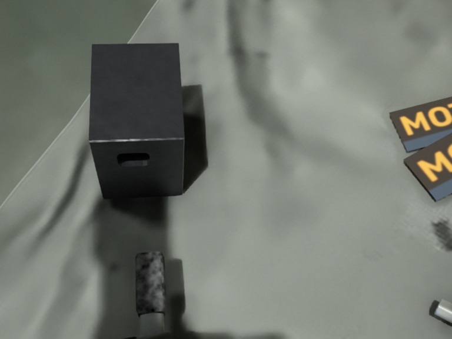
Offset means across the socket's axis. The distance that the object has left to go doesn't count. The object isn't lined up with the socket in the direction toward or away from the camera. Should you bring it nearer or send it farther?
Nearer
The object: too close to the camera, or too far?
Too far
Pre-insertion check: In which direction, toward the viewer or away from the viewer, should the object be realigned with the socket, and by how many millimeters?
Toward the viewer, 6.4 mm
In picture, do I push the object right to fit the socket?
No
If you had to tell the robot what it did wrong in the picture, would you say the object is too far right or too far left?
I'd say it's too far right.
